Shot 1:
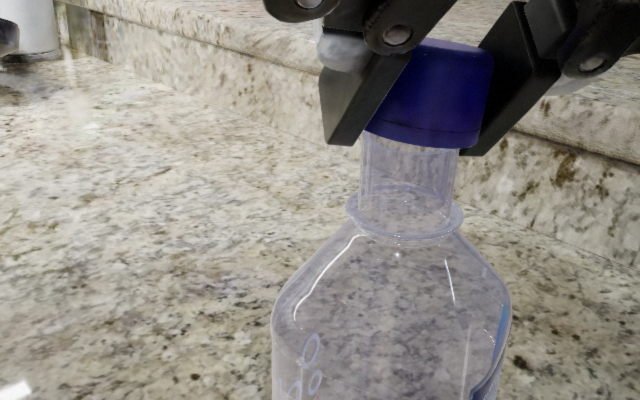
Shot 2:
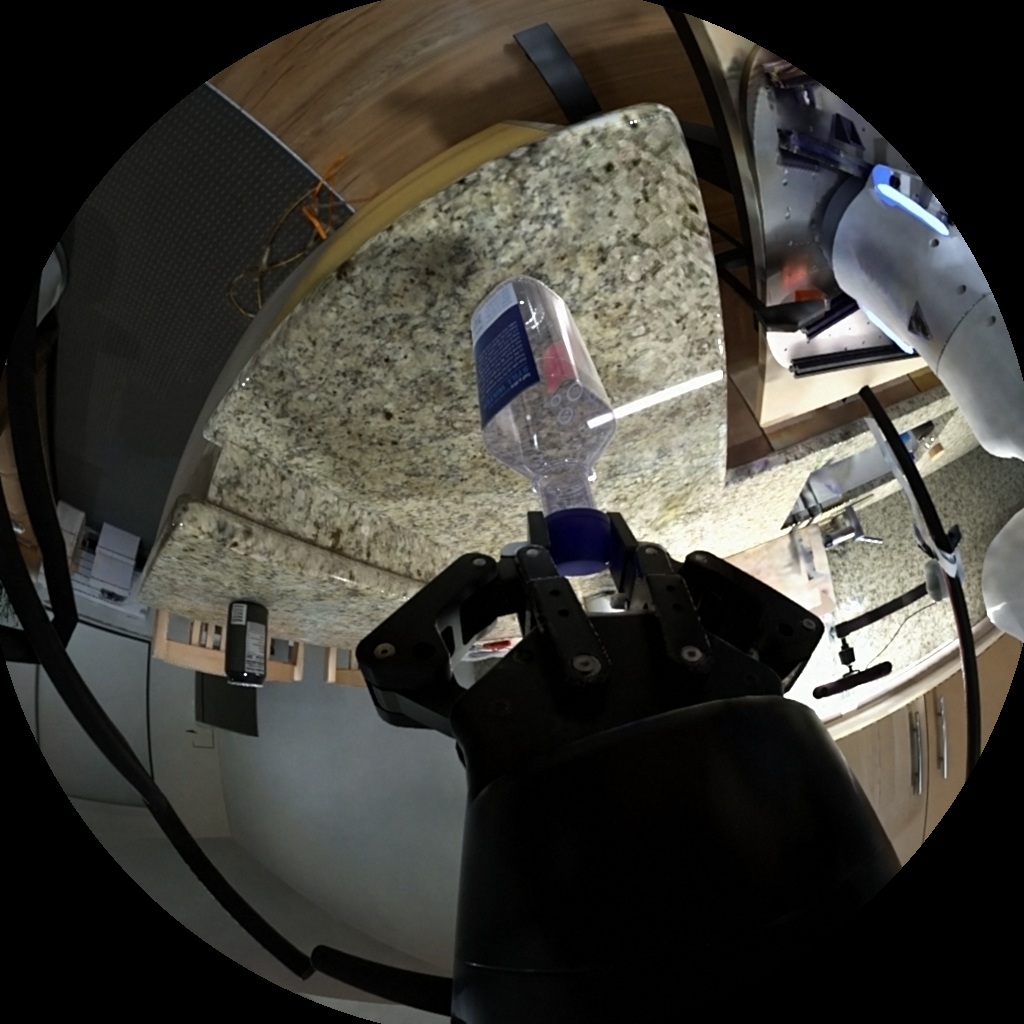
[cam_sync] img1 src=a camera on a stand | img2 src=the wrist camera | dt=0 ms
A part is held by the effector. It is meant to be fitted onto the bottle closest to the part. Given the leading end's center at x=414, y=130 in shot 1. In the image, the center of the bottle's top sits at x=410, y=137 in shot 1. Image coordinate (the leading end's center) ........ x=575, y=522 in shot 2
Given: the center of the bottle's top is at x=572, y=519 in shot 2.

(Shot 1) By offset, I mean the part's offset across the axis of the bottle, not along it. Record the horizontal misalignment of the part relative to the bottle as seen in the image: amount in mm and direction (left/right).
0.9 mm right
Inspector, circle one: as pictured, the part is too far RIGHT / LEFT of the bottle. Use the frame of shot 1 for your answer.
Right
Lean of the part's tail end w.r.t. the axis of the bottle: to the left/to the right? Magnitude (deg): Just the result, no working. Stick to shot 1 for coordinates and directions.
Right, 5.5°
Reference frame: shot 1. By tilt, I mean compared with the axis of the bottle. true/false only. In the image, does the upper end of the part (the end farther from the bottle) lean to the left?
false
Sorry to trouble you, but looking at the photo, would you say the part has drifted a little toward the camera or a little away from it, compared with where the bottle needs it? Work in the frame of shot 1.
toward
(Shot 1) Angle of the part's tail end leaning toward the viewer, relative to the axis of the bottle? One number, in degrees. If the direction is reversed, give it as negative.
-5.4
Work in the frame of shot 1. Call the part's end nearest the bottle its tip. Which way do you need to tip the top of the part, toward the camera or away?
toward
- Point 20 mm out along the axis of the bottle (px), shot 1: x=418, y=59
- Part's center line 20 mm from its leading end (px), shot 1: x=431, y=50
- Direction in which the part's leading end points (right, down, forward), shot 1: [-0.14, 0.93, 0.35]
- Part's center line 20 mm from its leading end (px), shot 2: x=578, y=564
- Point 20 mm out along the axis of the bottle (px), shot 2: x=581, y=559
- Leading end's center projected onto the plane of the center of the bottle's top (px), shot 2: x=573, y=516
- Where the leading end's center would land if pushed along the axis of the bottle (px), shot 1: x=413, y=140
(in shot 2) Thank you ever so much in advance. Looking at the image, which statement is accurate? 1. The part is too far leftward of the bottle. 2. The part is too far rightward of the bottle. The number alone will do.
2
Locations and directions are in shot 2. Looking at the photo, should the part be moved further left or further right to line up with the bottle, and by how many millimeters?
Further left, 0.9 mm
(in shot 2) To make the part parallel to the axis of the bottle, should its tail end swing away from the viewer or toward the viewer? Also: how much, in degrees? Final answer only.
Toward, 0.8°
